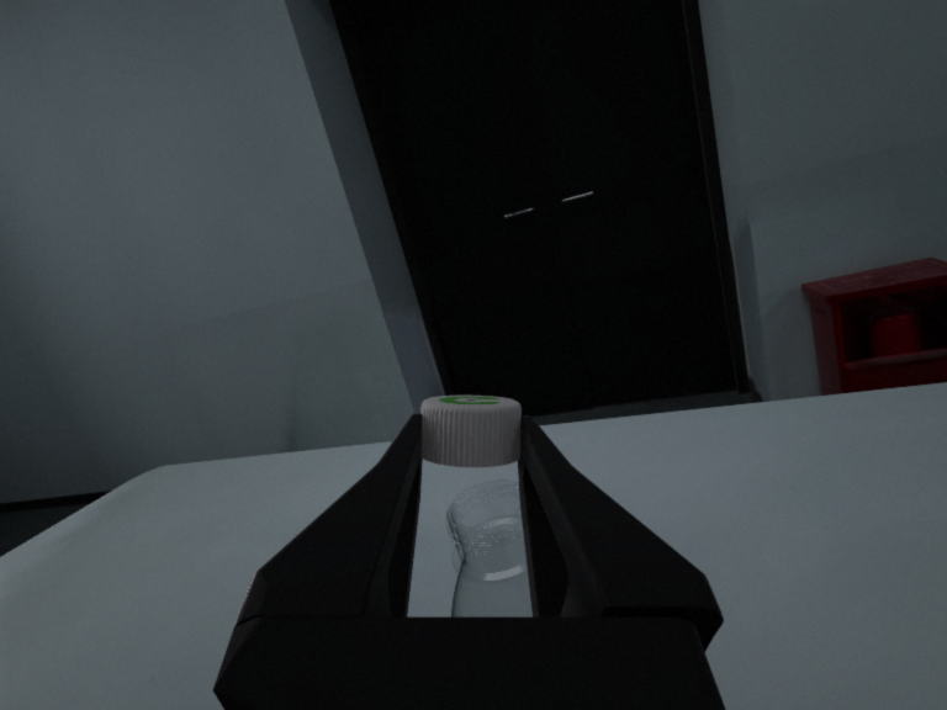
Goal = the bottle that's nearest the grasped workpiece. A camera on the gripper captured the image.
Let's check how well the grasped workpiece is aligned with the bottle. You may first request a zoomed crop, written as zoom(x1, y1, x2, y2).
zoom(370, 340, 610, 580)
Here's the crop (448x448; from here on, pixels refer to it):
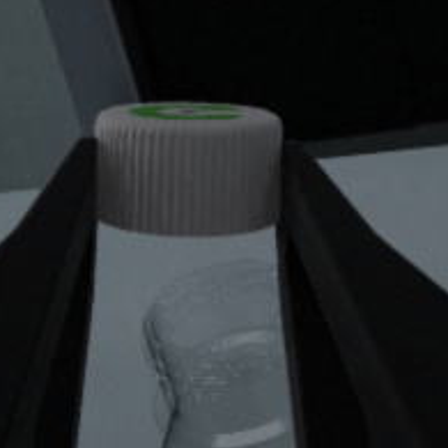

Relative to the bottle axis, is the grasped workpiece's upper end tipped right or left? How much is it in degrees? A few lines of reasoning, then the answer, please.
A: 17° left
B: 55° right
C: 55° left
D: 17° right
Lower end at (187, 213)
10 mm back along its center line: (188, 153)
If it were straight, that would be at (171, 159)
The difference has a component of 17.8 px right
At about 6.03 px/mm, that's 17.8 / 6.03 = 3.0 mm
Its upper end leans asin(3.0 / 10) = 17° that way, so its lower end points left
So: D

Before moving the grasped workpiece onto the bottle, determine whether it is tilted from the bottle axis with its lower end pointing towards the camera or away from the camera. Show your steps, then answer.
If it were straight, the grasped workpiece would be seen about 65° from end-on
It's seen about 77° from end-on
Its upper end leans 77 - 65 = 12° away from the camera, so its lower end points towards the camera
So: towards

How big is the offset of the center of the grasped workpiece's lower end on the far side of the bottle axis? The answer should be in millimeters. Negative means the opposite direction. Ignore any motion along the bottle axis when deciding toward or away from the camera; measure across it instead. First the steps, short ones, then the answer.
Lower end at (187, 213), bottle at (219, 302)
Gap along the axis ≈ 17.6 mm
Pushed straight on, it lands at (213, 303)
Its miss has a component of 0.7 px away from the camera
Scale that way ≈ 3.09 px/mm
Offset = 0.7 / 3.09 = 0.2 mm
So: 0.2

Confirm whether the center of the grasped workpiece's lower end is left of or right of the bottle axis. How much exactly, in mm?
left, 1.0 mm

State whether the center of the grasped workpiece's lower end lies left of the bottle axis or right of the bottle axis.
left
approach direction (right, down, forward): [0.26, 0.93, 0.25]
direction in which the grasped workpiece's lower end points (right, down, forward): [-0.02, 1.00, 0.03]
